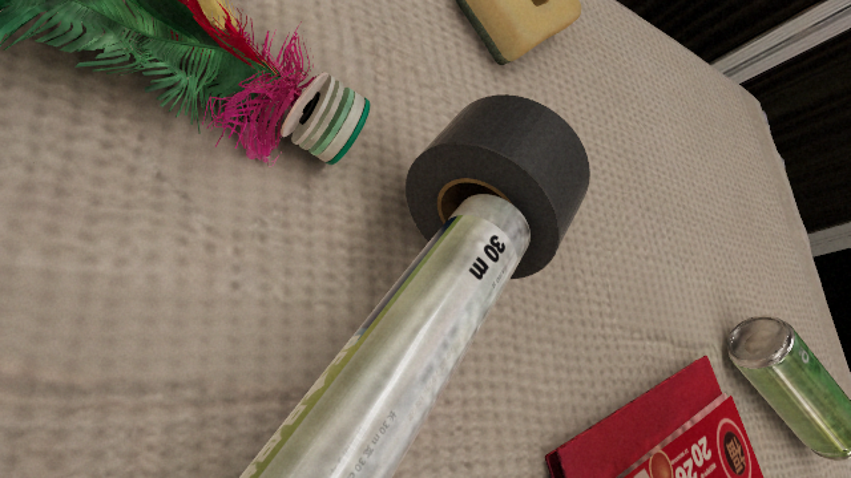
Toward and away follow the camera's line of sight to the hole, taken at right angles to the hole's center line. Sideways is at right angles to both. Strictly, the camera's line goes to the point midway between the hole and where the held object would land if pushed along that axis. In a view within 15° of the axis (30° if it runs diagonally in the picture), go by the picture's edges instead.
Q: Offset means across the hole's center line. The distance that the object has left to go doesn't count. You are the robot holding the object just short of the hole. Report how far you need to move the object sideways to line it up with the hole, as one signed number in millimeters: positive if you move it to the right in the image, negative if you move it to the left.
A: -9 mm
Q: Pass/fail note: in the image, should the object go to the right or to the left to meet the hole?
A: To the left
